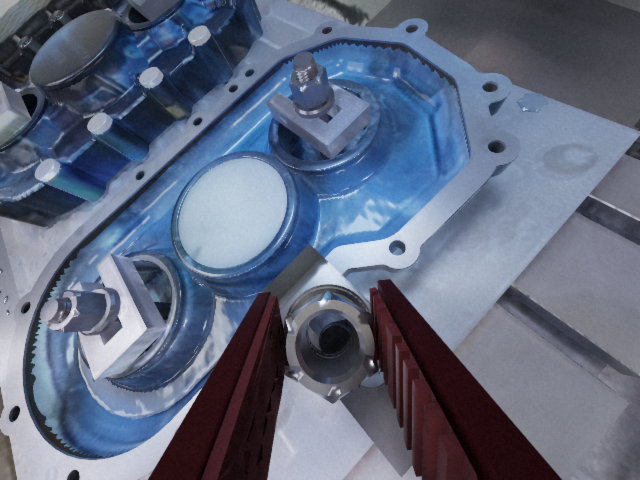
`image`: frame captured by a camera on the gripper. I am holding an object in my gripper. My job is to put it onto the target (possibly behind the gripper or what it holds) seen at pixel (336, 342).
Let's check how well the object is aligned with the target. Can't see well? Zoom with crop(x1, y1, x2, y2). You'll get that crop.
crop(280, 260, 440, 420)
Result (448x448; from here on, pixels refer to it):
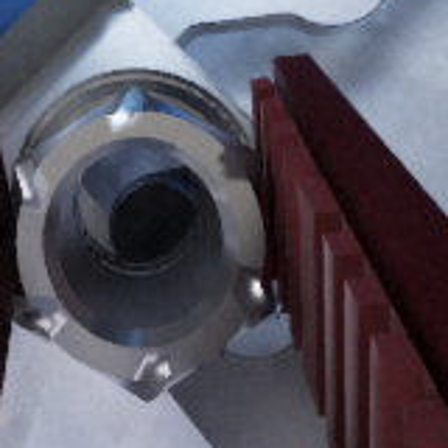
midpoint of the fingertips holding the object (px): [133, 165]

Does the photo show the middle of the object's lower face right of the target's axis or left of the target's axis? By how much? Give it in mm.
left, 1.4 mm

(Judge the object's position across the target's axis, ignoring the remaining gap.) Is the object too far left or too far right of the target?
left
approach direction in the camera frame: [0.22, 0.31, 0.93]

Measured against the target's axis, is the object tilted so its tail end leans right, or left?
right

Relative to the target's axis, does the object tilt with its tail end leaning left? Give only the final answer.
no
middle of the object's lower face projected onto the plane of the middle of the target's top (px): [146, 192]

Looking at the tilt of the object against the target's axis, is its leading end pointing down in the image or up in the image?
up
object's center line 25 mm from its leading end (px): [139, 238]
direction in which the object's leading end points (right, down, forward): [0.03, 0.23, 0.97]

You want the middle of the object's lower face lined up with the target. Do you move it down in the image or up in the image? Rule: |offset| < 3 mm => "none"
down

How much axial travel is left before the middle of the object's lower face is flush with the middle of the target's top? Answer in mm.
Unclear when looking along the axis: about 4 to 15 mm. A look from the side would settle it.
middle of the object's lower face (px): [137, 195]
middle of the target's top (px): [156, 232]
